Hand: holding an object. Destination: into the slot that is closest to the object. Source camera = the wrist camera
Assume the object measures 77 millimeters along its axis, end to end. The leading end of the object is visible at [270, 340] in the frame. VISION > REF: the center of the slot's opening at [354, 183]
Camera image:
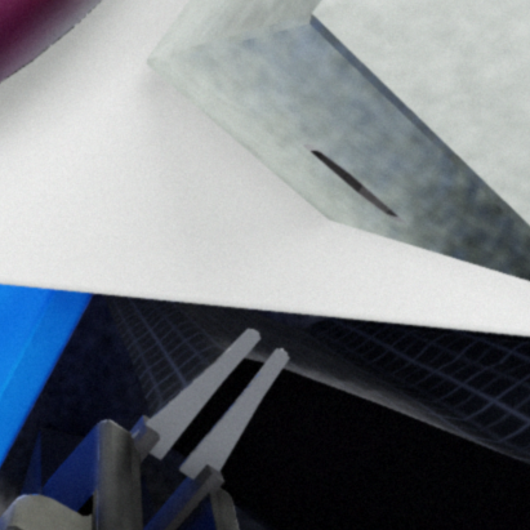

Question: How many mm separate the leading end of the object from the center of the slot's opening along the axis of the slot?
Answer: 27.8 mm

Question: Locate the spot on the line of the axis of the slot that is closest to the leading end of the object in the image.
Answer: [244, 320]

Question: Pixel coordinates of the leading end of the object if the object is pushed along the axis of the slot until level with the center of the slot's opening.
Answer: [380, 206]

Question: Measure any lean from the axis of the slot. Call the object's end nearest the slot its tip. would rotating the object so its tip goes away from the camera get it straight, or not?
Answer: yes

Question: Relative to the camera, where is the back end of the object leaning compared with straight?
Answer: Away from the camera

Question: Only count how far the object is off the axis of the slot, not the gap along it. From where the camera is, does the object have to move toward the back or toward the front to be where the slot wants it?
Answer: front
